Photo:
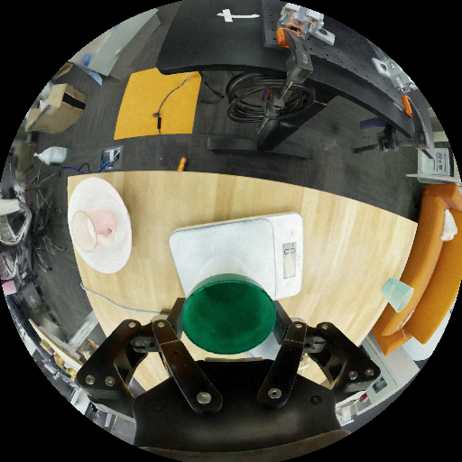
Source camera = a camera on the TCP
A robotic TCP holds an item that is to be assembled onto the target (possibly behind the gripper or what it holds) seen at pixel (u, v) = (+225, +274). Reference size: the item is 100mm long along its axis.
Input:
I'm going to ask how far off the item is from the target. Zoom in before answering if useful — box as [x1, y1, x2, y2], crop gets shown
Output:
[90, 170, 300, 380]
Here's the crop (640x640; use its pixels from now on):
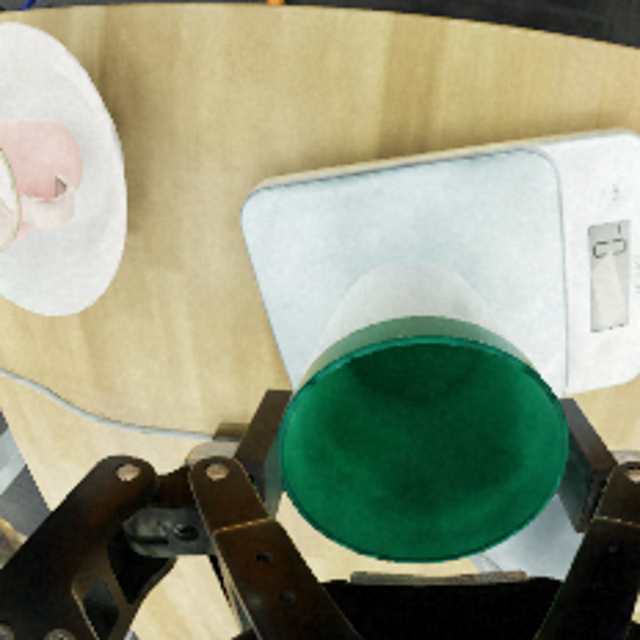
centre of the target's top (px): (414, 317)
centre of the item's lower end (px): (410, 330)
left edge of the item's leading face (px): (336, 327)
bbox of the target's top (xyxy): [230, 144, 568, 436]
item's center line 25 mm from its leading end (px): (412, 353)
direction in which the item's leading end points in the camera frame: [-0.07, -0.08, 0.99]
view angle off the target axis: 31°
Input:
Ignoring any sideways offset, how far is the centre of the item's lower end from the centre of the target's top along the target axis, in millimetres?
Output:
Hard to tell at this size: roughly 7 to 33 mm. A closer look would help.
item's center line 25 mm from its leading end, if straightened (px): (408, 364)
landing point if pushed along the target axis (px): (412, 301)
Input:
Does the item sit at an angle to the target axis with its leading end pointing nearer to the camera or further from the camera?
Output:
further
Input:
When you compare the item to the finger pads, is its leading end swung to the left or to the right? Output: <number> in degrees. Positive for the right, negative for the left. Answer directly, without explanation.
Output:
-1
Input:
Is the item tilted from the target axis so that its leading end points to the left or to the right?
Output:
left
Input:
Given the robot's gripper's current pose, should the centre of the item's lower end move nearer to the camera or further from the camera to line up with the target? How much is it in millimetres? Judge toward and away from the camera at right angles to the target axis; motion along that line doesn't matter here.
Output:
further, 8.9 mm
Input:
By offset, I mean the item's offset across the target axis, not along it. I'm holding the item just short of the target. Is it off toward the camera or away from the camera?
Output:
It's off toward the camera.
